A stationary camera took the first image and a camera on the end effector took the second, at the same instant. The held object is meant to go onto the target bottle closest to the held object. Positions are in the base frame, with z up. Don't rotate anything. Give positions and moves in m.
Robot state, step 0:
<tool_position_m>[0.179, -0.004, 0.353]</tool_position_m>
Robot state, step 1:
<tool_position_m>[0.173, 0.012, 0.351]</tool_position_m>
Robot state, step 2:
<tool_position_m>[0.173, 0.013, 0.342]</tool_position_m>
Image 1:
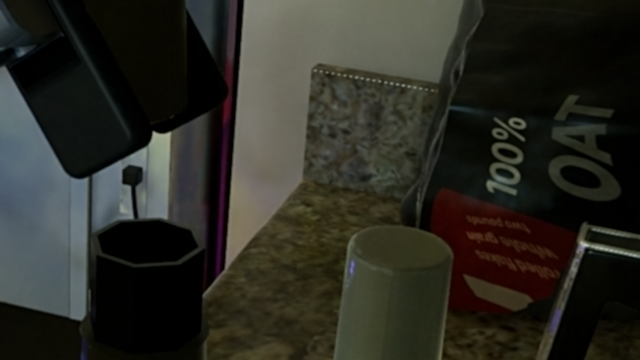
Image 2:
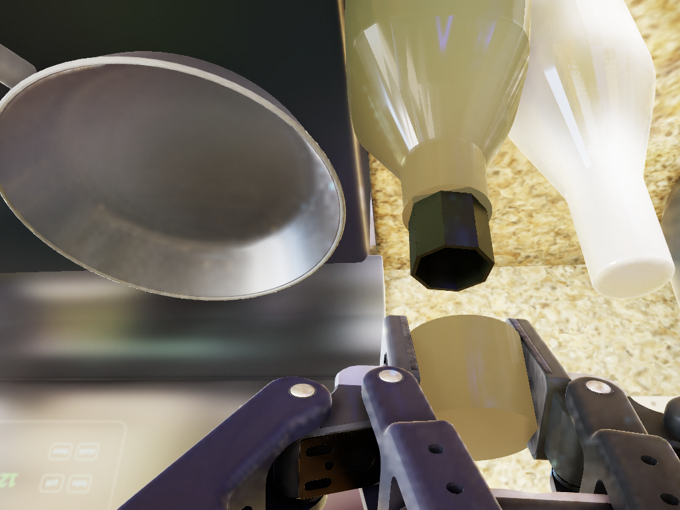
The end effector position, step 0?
[0.179, -0.004, 0.353]
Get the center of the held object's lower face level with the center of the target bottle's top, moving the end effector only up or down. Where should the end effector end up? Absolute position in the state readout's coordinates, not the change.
[0.173, 0.013, 0.310]
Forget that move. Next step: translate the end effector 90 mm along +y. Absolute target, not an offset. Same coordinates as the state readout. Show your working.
Now at [0.173, 0.013, 0.342]
Move by [0.000, 0.090, 0.000]
x: 0.173 + 0.000 = 0.173
y: 0.013 + 0.090 = 0.103
z: 0.342 + 0.000 = 0.342
So: [0.173, 0.103, 0.342]
